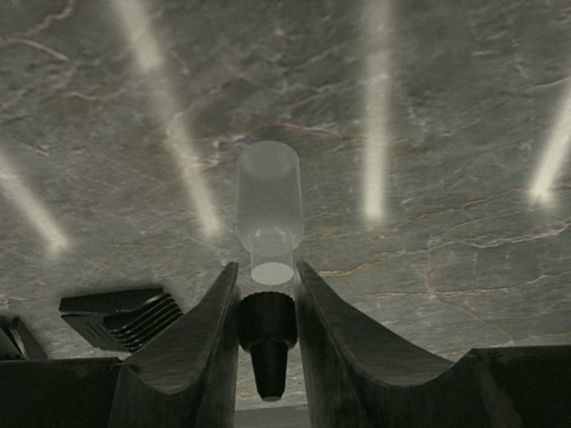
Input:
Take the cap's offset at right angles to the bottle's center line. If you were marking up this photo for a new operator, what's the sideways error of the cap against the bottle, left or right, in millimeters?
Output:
Left, 1.8 mm

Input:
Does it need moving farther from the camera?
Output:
No.

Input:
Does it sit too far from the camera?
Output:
Yes.

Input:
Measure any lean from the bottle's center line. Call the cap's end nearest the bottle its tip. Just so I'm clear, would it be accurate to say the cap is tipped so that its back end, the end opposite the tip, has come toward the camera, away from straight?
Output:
No
